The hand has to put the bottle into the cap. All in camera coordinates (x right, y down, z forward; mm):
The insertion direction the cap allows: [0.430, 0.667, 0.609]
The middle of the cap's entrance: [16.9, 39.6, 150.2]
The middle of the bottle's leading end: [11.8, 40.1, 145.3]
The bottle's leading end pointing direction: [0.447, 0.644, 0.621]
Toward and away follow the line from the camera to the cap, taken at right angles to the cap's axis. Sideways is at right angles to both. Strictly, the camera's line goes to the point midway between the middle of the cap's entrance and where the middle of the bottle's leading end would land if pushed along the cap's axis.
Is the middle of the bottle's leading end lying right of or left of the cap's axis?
Left
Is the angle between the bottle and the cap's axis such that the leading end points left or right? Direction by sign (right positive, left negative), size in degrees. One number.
2
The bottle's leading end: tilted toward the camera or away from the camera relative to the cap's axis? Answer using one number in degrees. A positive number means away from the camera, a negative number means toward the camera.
1
